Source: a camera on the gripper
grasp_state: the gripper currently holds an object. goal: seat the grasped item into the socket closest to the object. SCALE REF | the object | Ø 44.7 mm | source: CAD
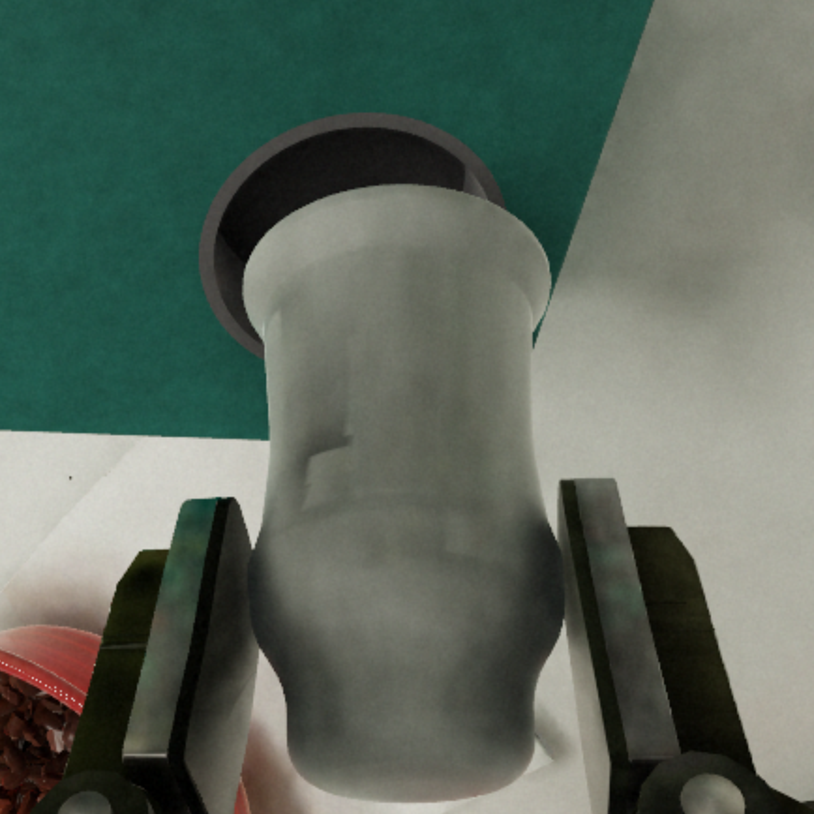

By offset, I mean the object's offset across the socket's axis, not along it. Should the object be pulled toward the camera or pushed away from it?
pushed
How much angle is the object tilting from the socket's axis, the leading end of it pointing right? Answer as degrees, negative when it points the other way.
10.8
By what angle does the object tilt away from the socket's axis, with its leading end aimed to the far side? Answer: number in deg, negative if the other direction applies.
-15.5
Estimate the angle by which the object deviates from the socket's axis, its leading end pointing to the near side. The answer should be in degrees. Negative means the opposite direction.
15.5
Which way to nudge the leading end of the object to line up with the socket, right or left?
Left
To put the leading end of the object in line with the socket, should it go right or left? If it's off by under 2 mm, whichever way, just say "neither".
Left
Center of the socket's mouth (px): x=355, y=257
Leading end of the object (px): x=395, y=286
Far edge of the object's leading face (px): x=422, y=368
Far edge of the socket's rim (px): x=385, y=362
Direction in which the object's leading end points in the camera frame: [0.00, -0.84, 0.54]
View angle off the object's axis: 52.2°
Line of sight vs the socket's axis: 34.1°
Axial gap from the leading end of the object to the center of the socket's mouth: 16.6 mm
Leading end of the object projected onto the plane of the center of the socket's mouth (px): x=378, y=227
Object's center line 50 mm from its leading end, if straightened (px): x=468, y=539
